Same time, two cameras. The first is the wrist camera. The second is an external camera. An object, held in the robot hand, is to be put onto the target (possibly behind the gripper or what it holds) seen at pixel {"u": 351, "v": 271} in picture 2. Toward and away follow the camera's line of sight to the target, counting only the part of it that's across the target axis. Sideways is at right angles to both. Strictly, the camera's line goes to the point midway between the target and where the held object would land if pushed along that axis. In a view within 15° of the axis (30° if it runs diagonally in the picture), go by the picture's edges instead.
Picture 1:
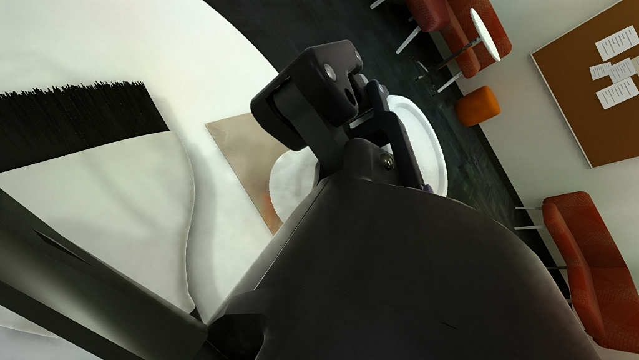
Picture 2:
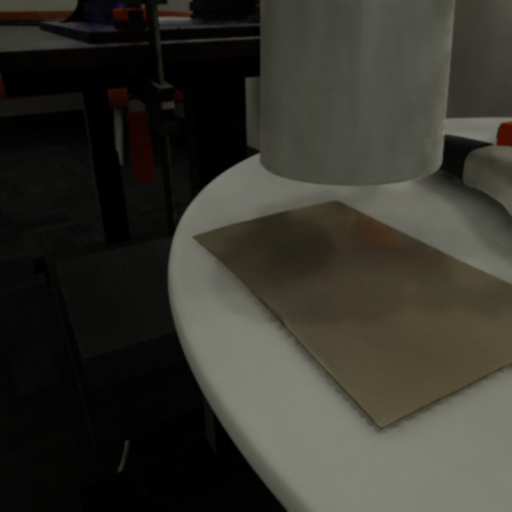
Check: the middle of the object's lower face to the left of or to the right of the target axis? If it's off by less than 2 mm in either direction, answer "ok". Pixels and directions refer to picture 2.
left

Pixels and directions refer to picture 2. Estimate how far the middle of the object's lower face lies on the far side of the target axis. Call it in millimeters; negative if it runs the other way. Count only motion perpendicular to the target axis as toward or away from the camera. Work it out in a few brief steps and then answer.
Picture 2: leading end at (347, 162), target at (351, 271)
Picture 1: leading end at (308, 191), target at (284, 171)
Let g be the gap along the axis, d the offset away from picture 2's camera, and s the offset to the right in picture 2
s ≈ -6.5 mm
In picture 2 it looks 56.2 mm out along the axis: 0.88 g + 0.48 d + 0.01 s = 56.2
In picture 1 it looks 8.4 mm out along the axis: 0.6 g - 0.58 d - 0.56 s = 8.4
Solving: g = 43.7 mm, d = 37.0 mm
Final answer: 37.0

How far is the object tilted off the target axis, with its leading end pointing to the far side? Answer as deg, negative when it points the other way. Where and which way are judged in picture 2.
-3

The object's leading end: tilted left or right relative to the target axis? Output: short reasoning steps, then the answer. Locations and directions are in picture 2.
Leading end at (347, 162)
50 mm back along its center line: (352, 58)
If it were straight, that would be at (355, 58)
The difference has a component of 3.2 px left
At about 2.14 px/mm, that's 3.2 / 2.14 = 1.5 mm
Its rear end leans asin(1.5 / 50) = 2° that way, so its leading end points right
Final answer: right
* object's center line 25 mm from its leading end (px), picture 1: (323, 185)
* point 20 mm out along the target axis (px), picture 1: (293, 165)
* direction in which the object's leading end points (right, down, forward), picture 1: [-0.63, 0.26, 0.73]
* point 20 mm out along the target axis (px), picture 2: (355, 234)
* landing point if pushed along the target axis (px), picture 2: (341, 238)
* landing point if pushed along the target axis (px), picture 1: (287, 201)

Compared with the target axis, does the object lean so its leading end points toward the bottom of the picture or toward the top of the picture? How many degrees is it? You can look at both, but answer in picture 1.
3 degrees up

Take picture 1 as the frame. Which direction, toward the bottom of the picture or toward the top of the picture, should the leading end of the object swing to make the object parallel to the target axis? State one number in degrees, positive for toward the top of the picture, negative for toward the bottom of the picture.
-3
